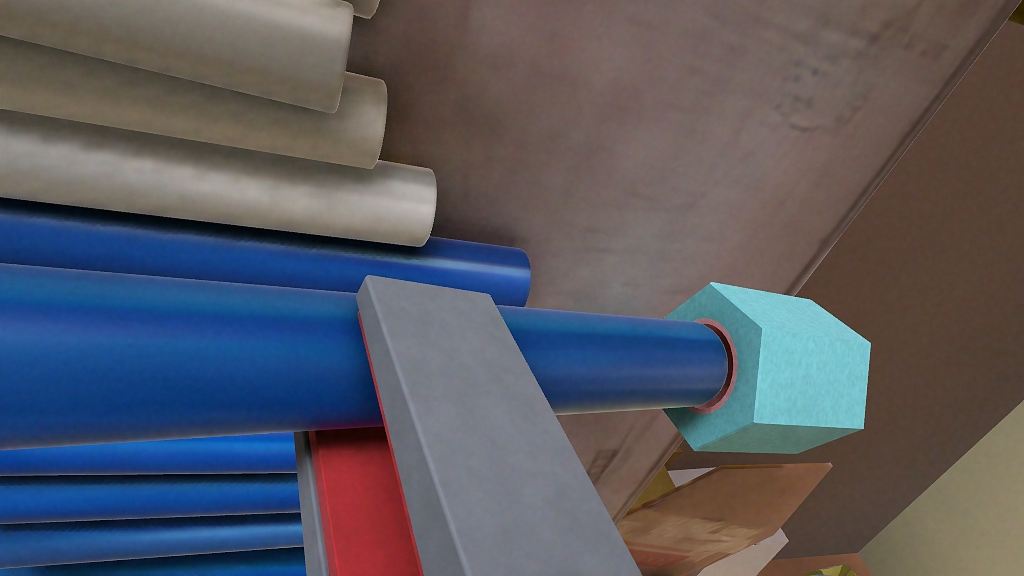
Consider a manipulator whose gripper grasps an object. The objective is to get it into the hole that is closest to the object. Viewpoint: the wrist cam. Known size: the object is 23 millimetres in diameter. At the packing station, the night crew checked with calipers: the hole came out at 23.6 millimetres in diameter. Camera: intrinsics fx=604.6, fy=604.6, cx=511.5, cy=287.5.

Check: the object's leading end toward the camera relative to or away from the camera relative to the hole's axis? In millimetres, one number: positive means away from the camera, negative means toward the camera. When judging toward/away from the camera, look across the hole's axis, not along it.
-2
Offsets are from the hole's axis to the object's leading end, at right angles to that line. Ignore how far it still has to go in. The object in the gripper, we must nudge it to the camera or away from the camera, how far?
Away from the camera, 2 mm.
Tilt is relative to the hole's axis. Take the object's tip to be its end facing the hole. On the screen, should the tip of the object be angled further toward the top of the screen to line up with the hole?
No
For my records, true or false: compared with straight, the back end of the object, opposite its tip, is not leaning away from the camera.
True
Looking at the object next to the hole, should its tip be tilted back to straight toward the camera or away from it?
Its tip should be tilted back toward the camera.
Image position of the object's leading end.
(691, 363)
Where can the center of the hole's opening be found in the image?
(701, 365)
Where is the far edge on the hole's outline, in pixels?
(673, 362)
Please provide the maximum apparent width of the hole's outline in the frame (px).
85 px
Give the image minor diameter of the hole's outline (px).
60 px
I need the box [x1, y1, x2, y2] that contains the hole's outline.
[673, 323, 733, 408]
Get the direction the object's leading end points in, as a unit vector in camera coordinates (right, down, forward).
[0.78, 0.08, 0.63]
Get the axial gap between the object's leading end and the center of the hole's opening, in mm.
5 mm
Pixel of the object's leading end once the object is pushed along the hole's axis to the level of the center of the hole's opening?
(705, 365)
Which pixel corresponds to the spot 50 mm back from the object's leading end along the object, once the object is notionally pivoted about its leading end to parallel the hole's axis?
(528, 346)
